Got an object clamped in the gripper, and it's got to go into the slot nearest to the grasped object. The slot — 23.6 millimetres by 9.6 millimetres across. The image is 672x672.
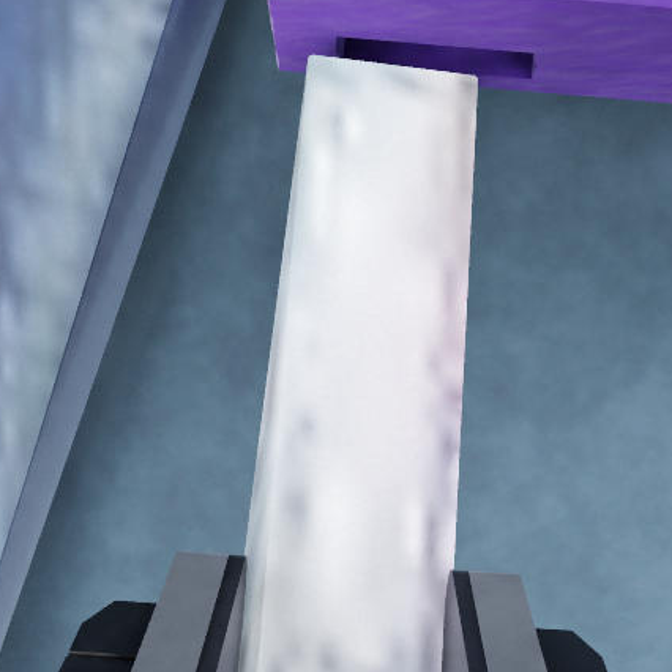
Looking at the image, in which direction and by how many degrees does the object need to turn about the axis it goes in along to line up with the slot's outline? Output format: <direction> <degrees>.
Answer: counterclockwise 9
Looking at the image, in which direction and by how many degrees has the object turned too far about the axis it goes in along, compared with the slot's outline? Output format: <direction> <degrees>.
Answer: clockwise 9
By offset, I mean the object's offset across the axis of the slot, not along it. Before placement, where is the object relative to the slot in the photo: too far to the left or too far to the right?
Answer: It's too far to the left.
